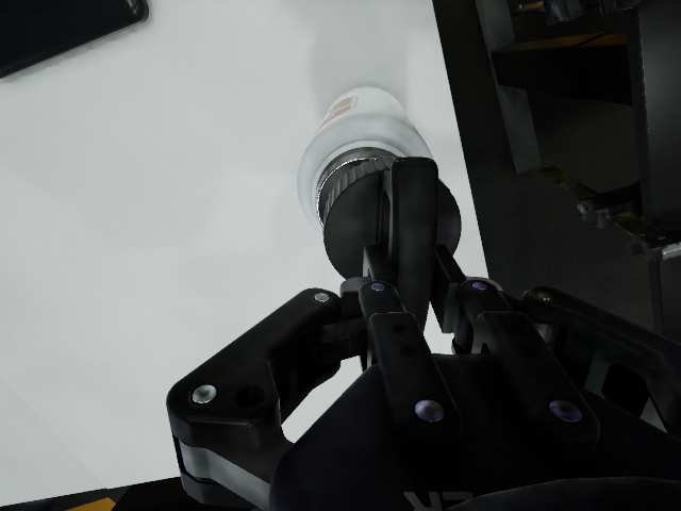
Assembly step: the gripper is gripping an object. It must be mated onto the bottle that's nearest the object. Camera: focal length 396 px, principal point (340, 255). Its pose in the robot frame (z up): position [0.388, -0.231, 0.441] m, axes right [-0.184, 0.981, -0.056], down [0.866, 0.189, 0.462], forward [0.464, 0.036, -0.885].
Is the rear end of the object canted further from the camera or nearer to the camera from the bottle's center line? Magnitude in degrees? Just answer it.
Further, 2°
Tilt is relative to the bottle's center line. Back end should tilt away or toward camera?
toward
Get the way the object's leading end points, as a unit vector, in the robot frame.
[-0.01, -0.10, -0.99]
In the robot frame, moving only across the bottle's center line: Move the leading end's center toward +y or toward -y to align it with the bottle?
-y
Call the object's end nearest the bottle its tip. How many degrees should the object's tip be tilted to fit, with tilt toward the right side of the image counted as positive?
6°
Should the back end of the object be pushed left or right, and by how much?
Left, 6°
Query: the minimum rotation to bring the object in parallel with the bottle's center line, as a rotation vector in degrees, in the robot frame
[6, -1, 0]
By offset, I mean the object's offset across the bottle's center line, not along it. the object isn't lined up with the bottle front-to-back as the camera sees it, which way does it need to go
forward, toward the camera
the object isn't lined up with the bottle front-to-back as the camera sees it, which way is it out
back, away from the camera
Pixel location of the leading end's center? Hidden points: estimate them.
(386, 217)
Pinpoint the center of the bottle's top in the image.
(366, 207)
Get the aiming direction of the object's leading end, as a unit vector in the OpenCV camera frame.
[-0.04, -0.49, 0.87]
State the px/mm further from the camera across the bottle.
1.7
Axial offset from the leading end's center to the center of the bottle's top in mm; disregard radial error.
9.2 mm
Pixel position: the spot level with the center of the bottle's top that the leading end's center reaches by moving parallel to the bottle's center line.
(385, 211)
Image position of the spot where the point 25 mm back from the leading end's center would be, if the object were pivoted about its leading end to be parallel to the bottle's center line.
(388, 237)
